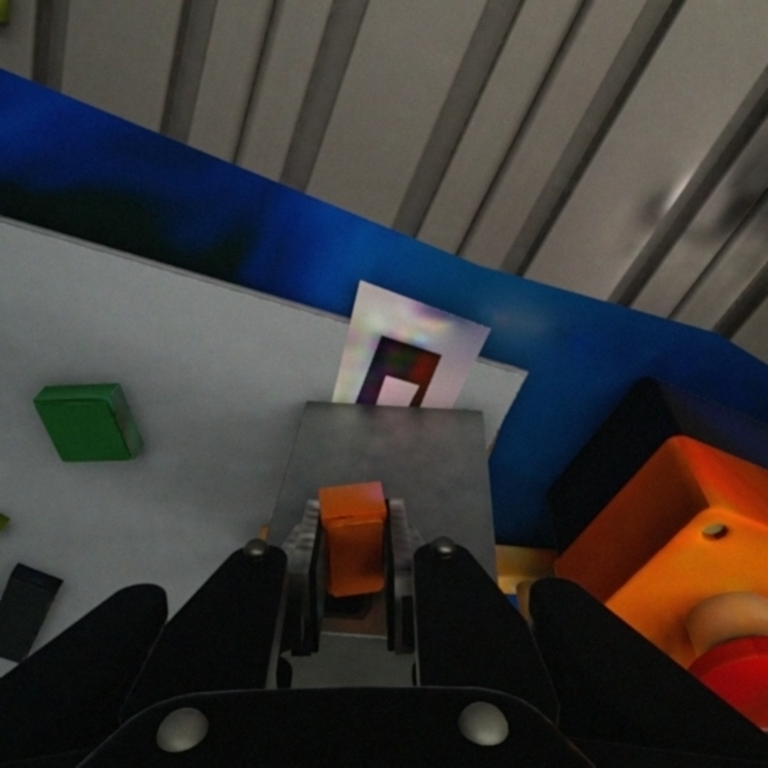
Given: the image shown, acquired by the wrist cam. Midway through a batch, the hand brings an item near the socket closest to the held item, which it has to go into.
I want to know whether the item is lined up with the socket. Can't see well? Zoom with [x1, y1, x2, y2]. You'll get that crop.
[230, 460, 440, 670]
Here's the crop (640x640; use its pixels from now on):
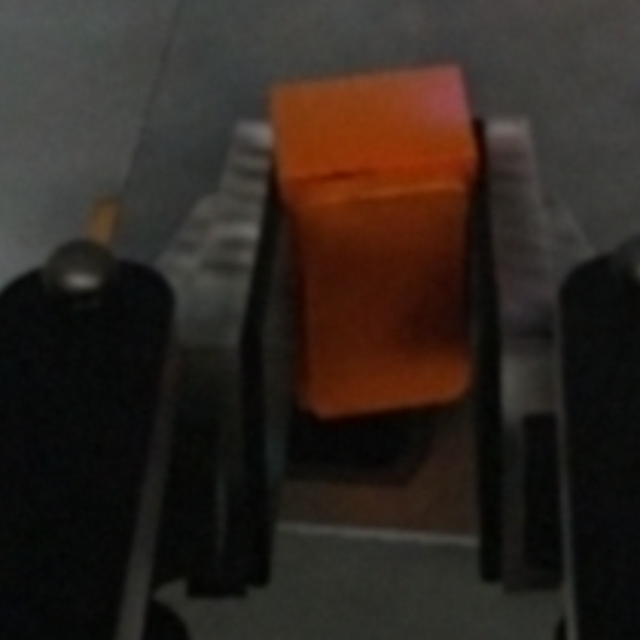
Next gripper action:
Tilt the item's rear end 4 deg to the far side, pivoting on its leading end. Roll it 14 deg clockwise, as seen from its rear end. Shift the item 7.5 mm left. Then slide it straight in.
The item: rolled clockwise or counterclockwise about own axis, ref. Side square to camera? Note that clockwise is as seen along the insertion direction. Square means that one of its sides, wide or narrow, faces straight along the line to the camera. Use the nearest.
counterclockwise
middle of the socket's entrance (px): x=299, y=383
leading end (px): x=381, y=361
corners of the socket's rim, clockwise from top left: x=203, y=303, x=421, y=318, x=403, y=470, x=167, y=452
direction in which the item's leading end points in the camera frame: [-0.01, 0.78, 0.62]
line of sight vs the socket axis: 38 deg
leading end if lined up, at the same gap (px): x=298, y=362
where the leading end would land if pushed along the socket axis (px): x=381, y=382
